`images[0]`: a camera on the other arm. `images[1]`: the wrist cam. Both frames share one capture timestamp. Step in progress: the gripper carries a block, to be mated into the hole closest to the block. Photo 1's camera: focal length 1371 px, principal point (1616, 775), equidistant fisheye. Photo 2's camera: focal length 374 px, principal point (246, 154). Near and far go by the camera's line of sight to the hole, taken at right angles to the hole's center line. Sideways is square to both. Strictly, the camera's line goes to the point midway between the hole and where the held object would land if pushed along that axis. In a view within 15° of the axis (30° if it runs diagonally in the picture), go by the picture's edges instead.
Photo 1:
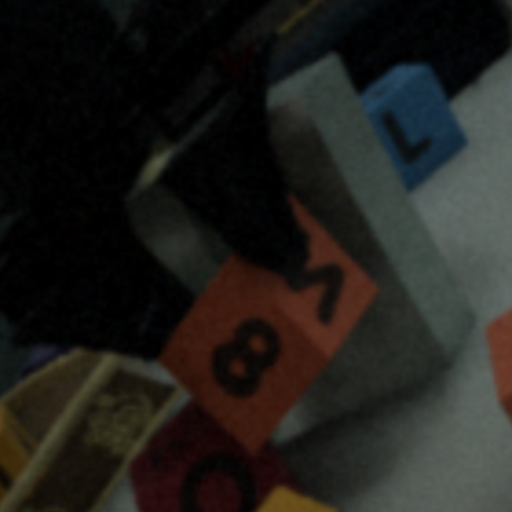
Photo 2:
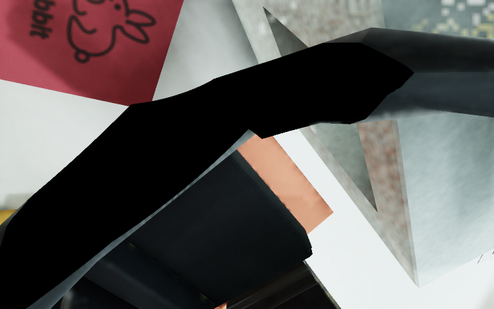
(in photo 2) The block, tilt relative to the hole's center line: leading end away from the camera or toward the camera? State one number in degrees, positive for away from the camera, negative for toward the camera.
0

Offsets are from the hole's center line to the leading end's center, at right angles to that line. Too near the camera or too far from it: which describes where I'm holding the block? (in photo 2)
Too far from it.

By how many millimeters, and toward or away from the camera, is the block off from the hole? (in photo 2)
23.8 mm away from the camera.

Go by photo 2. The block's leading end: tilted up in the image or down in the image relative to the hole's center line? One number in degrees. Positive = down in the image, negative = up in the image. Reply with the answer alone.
-12

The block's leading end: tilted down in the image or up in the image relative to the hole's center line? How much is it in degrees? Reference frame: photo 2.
12° up

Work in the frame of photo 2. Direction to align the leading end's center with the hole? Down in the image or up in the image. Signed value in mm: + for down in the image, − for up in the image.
-0.9

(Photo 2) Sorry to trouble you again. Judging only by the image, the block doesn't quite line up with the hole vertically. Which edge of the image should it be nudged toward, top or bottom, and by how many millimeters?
Top, 0.9 mm

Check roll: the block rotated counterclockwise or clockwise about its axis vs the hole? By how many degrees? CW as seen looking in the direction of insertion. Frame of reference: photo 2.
19° counterclockwise

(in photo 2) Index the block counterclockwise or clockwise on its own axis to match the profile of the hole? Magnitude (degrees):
19° clockwise
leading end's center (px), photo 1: (295, 289)
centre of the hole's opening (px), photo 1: (260, 239)
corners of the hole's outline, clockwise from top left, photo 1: (183, 210), (276, 156), (340, 269), (249, 316)
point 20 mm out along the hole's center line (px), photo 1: (236, 274)
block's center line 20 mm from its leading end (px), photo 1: (274, 316)
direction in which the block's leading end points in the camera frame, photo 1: [-0.39, -0.69, 0.61]
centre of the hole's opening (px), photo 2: (319, 107)
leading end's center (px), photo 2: (268, 138)
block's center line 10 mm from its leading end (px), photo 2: (247, 156)
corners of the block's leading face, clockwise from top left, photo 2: (214, 77), (244, 99), (334, 212), (283, 162)
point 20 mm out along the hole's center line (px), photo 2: (260, 140)
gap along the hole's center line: 16.4 mm
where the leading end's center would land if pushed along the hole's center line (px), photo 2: (308, 116)
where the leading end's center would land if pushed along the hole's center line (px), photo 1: (314, 260)

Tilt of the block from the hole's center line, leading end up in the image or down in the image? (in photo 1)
down

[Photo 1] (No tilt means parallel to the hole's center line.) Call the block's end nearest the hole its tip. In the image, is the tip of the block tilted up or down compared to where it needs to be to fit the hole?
down

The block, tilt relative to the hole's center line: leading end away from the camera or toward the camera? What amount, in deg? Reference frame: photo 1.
11° away
